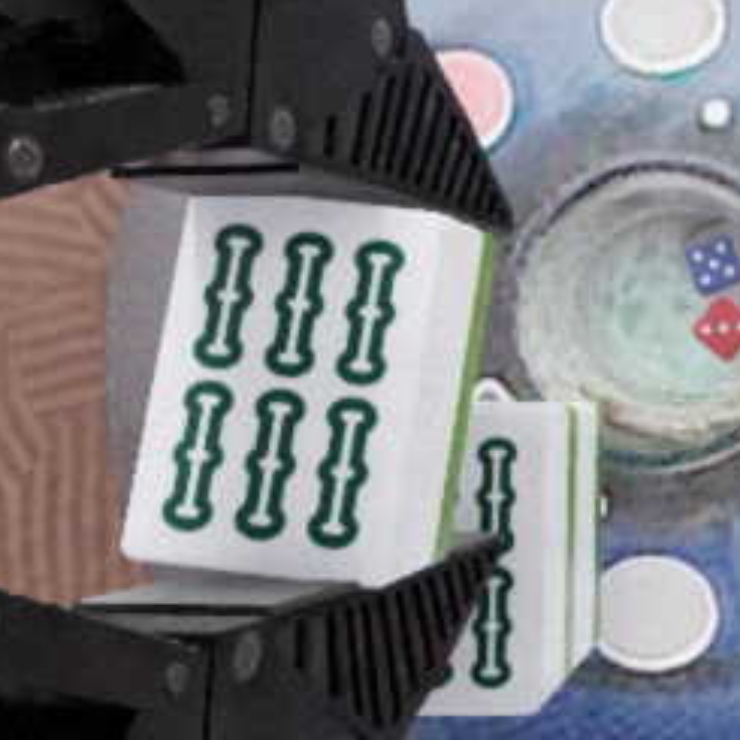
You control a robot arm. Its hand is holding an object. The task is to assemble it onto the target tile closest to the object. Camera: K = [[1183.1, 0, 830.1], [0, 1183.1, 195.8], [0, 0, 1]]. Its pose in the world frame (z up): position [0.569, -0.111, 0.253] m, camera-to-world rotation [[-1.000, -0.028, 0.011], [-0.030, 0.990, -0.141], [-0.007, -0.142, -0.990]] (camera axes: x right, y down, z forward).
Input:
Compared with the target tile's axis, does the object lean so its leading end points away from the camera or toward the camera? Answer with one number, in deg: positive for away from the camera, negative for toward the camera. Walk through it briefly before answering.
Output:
If it were straight, the object would be seen about 22° from end-on
It's seen about 22° from end-on
Its back end leans 22 - 22 = 0°
Answer: 0

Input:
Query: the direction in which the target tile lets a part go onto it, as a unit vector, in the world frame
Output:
[0.00, 0.00, -1.00]

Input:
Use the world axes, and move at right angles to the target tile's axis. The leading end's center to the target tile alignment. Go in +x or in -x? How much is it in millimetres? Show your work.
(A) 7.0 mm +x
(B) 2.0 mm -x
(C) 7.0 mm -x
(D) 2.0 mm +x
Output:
Move down in the image ≈ 30.3 mm, along [-0.27, 0.96, 0.00]
Move away from the camera ≈ 1.2 mm, along [0.96, 0.27, 0.00]
x: 30.3 × -0.27 + 1.2 × 0.96 = -7.0 mm
Answer: C

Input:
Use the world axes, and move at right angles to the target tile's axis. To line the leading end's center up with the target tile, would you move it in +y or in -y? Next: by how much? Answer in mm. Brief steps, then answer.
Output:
Move down in the image ≈ 30.3 mm, along [-0.27, 0.96, 0.00]
Move away from the camera ≈ 1.2 mm, along [0.96, 0.27, 0.00]
y: 30.3 × 0.96 + 1.2 × 0.27 = 29.4 mm
Answer: 29.4 mm +y

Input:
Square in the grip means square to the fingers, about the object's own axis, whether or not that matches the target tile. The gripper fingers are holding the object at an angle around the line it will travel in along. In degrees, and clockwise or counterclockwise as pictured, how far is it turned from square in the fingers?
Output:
7 degrees, clockwise

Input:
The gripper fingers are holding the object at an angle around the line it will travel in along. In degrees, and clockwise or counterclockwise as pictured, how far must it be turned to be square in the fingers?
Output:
7 degrees, counterclockwise

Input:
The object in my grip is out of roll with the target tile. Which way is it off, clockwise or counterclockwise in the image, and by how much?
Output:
Clockwise, by 7°.

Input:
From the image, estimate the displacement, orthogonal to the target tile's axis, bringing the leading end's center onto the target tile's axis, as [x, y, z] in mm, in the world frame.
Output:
[-7.0, 29.5, 0.0]

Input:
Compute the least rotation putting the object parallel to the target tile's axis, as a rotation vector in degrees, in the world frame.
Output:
[-1, 0, 0]

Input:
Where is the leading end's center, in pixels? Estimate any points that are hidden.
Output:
[359, 382]

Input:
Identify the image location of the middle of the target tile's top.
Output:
[435, 561]

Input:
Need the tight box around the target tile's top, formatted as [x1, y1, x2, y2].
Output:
[320, 408, 547, 719]

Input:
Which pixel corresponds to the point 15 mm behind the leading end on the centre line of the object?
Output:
[317, 382]

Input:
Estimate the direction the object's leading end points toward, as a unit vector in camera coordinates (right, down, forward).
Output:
[0.00, 0.15, 0.99]

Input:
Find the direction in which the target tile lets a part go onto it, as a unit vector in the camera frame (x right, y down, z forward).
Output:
[0.01, 0.14, 0.99]

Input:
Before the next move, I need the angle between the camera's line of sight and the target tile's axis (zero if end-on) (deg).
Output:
20

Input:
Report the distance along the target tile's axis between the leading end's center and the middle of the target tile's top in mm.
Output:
20.5 mm

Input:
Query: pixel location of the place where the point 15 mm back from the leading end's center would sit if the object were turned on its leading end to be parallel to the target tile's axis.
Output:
[316, 383]

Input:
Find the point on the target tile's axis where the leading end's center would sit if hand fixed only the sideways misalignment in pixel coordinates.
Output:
[389, 583]

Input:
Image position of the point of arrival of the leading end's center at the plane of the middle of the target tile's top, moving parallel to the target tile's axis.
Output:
[408, 380]
